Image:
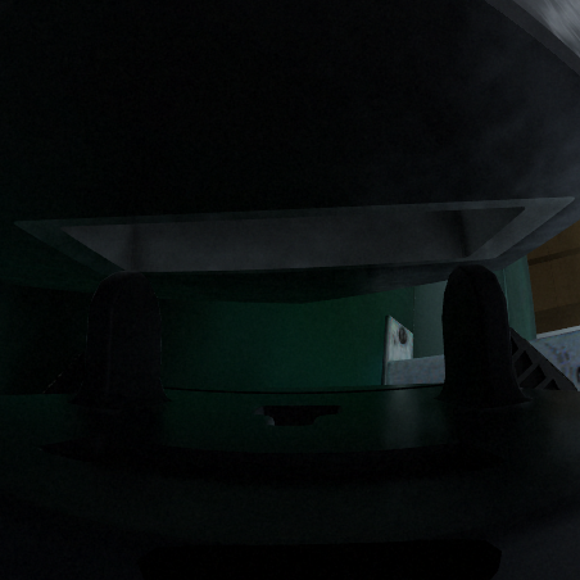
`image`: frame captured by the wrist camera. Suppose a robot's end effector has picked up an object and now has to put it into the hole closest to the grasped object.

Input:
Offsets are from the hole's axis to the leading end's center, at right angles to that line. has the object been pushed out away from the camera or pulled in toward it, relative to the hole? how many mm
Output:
pushed out away from the camera, 3.4 mm
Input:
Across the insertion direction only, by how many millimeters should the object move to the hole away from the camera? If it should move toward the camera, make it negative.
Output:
-3.4 mm
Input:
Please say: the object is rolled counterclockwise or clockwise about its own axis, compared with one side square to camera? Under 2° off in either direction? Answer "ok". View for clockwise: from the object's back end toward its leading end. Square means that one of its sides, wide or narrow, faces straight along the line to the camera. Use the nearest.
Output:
Counterclockwise
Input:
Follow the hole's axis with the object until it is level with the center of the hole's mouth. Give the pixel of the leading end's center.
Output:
(294,253)
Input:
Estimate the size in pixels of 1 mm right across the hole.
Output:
6.2
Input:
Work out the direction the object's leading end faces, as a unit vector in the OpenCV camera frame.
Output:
[-0.02, -0.93, 0.37]
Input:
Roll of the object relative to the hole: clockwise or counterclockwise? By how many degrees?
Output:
1.3° counterclockwise
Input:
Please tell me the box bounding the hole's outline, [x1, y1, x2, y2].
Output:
[57, 206, 528, 271]
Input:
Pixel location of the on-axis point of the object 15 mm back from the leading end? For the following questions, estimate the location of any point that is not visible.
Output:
(296,363)
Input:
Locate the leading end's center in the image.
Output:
(295,272)
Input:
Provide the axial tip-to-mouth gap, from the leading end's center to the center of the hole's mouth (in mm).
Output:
3.4
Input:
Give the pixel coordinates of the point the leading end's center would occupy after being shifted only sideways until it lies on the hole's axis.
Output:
(292,268)
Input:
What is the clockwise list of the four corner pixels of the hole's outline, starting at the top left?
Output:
(57,226), (528,206), (467,257), (128,271)
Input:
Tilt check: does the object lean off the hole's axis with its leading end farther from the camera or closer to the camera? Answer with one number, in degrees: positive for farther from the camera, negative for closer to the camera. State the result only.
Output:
-0.5
